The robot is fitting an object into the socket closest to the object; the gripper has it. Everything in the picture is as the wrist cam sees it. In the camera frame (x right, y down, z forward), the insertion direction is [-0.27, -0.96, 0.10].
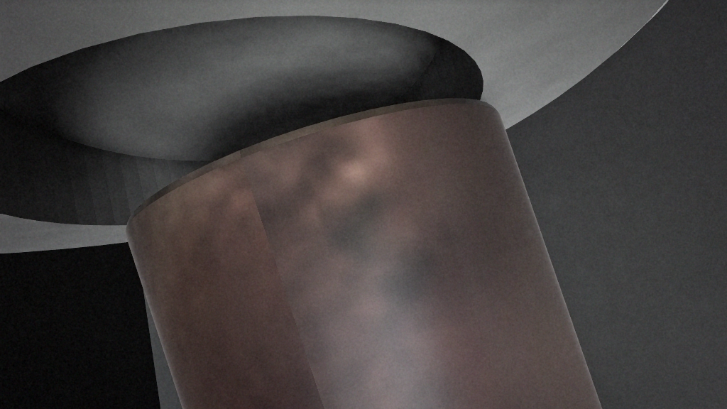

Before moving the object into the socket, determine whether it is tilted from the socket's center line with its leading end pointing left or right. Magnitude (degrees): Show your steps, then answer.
Leading end at (329, 187)
50 mm back along its center line: (397, 387)
If it were straight, that would be at (386, 391)
The difference has a component of 11.9 px right
At about 4.32 px/mm, that's 11.9 / 4.32 = 2.8 mm
Its back end leans asin(2.8 / 50) = 3° that way, so its leading end points left
Final answer: 3° left

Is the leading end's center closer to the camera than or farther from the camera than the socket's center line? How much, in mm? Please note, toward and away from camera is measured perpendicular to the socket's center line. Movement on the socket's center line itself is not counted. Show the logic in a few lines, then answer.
Leading end at (329, 187), socket at (281, 171)
Gap along the axis ≈ 3.7 mm
Pushed straight in, it lands at (325, 173)
Its miss has a component of 12.1 px farther from the camera
Scale that way ≈ 1.13 px/mm
Offset = 12.1 / 1.13 = 10.7 mm
Final answer: 10.7 mm farther
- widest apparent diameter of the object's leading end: 390 px
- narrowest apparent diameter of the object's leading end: 89 px
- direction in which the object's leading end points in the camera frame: [-0.33, -0.94, 0.10]
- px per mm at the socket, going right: 4.9
